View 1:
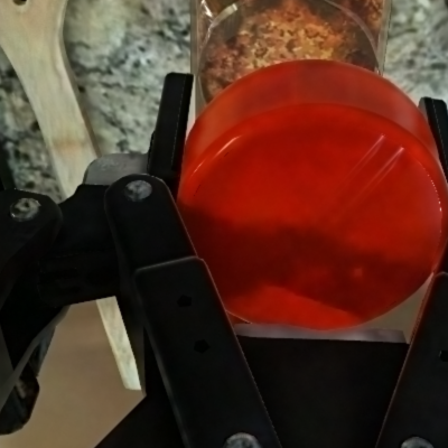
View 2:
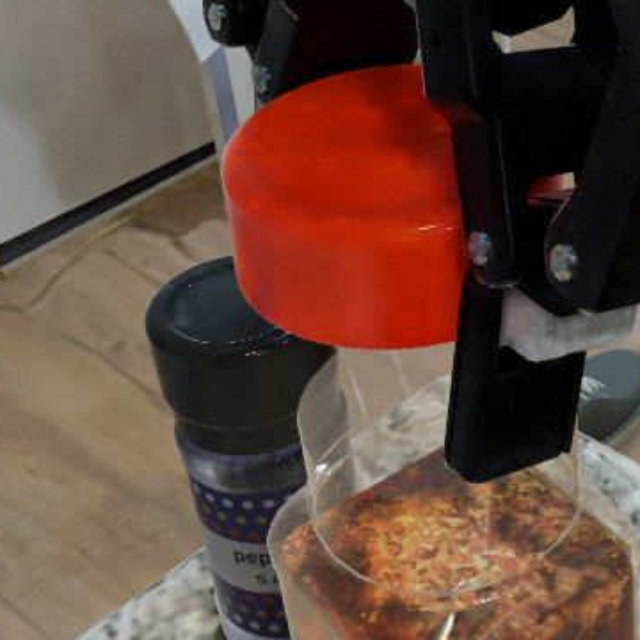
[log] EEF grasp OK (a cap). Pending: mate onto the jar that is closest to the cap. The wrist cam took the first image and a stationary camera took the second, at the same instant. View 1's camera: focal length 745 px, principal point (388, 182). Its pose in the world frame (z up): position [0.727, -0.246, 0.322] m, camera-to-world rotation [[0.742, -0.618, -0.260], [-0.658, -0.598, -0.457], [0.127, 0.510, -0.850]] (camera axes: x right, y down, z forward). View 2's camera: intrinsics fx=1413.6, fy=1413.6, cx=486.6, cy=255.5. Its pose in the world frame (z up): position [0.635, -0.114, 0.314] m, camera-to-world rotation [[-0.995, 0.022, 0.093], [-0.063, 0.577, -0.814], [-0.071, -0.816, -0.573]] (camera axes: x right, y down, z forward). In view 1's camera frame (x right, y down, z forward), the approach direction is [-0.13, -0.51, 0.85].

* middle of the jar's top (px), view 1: (291, 116)
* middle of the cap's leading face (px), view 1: (312, 176)
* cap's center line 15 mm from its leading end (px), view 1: (315, 214)
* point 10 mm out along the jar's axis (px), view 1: (292, 133)
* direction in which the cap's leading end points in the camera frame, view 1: [-0.13, -0.53, 0.84]
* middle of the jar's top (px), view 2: (437, 400)
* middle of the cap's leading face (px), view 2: (404, 249)
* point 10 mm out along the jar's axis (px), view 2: (431, 358)
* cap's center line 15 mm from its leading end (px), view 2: (395, 174)
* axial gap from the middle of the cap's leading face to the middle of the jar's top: 32 mm
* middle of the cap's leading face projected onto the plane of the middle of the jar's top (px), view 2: (422, 390)
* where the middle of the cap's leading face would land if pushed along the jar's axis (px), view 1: (307, 115)
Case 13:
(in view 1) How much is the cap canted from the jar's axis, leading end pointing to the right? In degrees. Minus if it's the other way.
0
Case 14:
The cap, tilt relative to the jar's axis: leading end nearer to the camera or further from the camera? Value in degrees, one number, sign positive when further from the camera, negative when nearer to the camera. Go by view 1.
-1
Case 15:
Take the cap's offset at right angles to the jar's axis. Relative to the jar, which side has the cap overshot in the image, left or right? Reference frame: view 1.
Right
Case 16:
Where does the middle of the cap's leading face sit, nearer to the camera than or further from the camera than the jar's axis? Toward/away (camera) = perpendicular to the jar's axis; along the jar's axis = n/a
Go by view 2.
further
